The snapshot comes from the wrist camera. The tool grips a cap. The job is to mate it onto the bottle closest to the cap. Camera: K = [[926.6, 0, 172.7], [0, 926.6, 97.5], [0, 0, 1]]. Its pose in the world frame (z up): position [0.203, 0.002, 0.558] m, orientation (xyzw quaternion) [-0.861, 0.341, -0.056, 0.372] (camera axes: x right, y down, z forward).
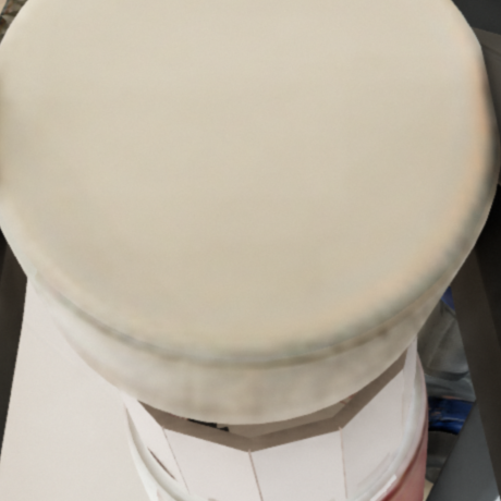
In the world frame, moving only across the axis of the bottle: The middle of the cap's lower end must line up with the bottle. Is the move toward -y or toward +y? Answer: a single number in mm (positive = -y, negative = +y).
+0.3
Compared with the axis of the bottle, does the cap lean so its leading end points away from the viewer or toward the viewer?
Away
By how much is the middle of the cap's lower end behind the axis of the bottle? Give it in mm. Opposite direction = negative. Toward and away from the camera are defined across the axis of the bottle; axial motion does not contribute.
0.0
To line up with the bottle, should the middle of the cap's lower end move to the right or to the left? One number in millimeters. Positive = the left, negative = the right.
-0.4
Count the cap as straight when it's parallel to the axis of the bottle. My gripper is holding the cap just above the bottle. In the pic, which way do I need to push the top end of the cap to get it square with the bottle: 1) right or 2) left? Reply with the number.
2
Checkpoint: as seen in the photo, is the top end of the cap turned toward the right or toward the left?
right
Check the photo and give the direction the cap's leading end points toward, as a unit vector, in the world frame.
[0.07, 0.25, -0.97]
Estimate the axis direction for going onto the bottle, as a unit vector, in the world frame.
[0.00, 0.00, -1.00]
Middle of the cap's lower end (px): x=234, y=210
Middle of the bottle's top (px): x=253, y=291
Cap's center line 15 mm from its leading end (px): x=235, y=139
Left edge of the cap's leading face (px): x=28, y=241
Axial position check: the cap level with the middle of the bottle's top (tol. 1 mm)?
No
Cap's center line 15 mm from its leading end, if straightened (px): x=215, y=105
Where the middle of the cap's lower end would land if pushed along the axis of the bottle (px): x=249, y=292
